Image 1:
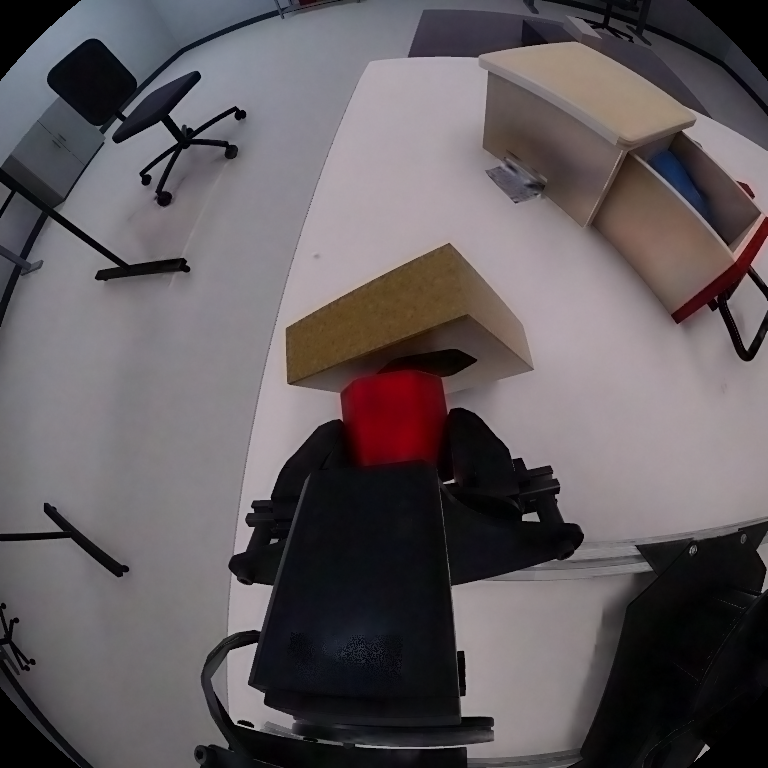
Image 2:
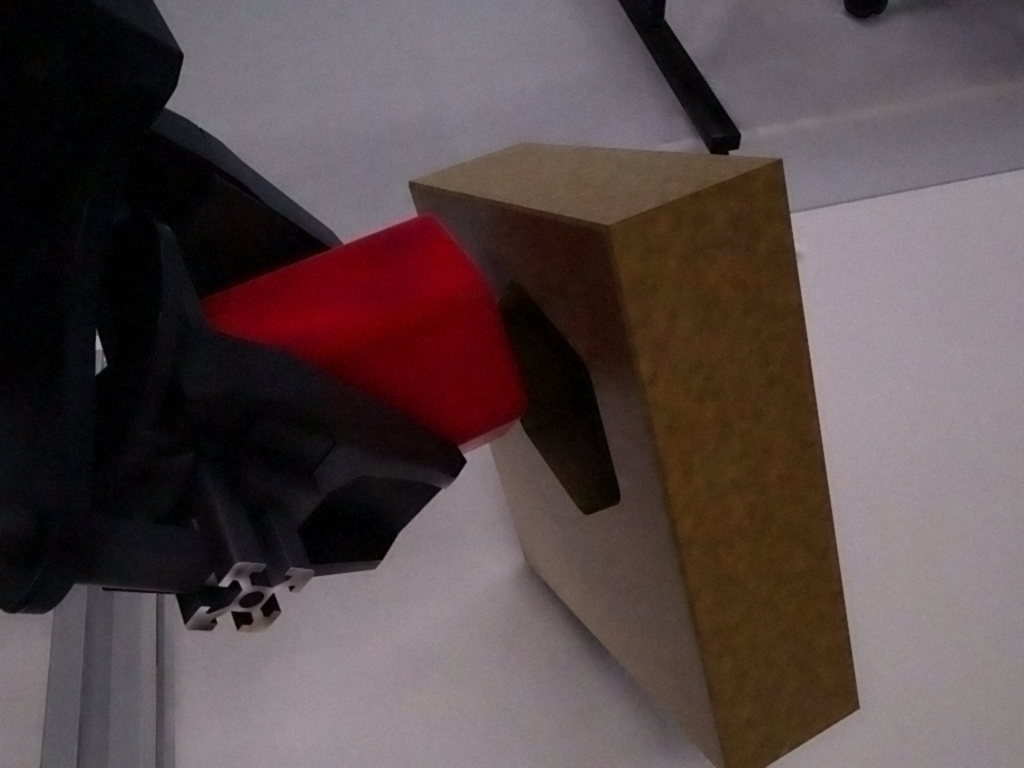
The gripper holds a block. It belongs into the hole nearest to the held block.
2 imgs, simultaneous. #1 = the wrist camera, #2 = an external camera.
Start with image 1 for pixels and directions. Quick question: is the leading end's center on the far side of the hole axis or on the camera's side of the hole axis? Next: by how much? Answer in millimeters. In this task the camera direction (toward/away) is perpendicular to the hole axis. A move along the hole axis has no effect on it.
camera's side, 8.3 mm
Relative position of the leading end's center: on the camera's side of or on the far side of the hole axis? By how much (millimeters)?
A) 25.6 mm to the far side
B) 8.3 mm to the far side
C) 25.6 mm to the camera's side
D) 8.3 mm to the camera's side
D
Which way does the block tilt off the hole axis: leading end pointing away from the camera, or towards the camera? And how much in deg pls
towards, 2°
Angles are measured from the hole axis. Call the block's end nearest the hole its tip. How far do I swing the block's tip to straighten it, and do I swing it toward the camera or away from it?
2°, away from the camera
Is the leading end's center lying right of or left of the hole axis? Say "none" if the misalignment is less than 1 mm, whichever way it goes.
left
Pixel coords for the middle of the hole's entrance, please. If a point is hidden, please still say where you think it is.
(426, 368)
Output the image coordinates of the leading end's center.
(390, 383)
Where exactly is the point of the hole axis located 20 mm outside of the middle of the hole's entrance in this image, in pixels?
(433, 412)
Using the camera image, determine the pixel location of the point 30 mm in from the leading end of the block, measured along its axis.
(400, 456)
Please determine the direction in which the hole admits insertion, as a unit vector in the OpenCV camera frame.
[-0.12, -0.96, 0.25]
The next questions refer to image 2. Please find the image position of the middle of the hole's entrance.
(550, 402)
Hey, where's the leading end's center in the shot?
(474, 324)
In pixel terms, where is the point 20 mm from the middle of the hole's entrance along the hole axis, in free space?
(448, 447)
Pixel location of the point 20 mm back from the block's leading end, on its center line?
(370, 369)
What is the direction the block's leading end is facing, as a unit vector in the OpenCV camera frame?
[0.88, -0.40, 0.26]
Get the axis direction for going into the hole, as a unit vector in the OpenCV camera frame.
[0.88, -0.38, 0.28]
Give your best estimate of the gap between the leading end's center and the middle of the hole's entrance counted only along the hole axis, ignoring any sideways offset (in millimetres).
6.5 mm
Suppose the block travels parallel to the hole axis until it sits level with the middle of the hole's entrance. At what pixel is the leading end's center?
(506, 311)
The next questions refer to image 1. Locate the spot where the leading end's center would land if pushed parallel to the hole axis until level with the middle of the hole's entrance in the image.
(388, 368)
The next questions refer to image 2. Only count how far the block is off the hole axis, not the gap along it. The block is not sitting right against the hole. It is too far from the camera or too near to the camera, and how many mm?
Too far from the camera, by 3.1 mm.
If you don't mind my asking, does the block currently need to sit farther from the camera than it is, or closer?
closer
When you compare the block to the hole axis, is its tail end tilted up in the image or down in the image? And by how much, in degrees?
down, 1°
